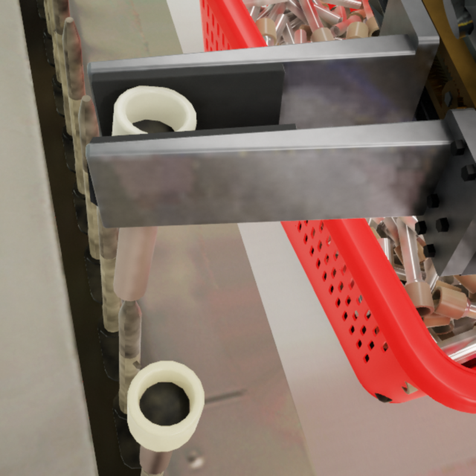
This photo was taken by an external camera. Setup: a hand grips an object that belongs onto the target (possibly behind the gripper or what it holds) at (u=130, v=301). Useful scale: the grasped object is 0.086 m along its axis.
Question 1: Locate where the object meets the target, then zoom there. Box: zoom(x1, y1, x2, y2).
zoom(80, 230, 180, 330)
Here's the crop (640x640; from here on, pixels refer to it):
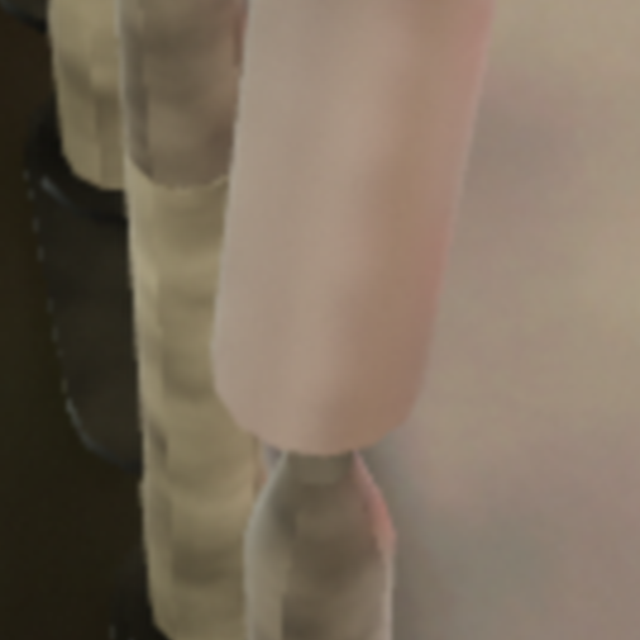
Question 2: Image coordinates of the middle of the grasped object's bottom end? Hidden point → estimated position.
(318, 364)
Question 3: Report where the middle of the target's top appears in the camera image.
(320, 454)
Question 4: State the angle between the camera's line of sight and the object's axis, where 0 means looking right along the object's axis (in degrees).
32 degrees
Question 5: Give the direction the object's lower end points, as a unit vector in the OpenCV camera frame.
[-0.21, 0.59, 0.78]
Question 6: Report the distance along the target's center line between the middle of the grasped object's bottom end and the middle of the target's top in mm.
9 mm
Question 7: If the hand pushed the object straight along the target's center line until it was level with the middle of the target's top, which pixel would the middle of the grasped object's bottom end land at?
(318, 431)
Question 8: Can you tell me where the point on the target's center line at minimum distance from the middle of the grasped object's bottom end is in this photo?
(321, 389)
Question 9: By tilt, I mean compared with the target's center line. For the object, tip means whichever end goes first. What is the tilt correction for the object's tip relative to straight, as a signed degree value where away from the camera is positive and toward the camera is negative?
+6°
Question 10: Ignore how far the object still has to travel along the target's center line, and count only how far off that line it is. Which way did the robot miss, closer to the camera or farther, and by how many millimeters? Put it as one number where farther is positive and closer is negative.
+2 mm
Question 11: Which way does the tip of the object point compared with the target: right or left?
Left
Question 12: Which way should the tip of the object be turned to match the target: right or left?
Right
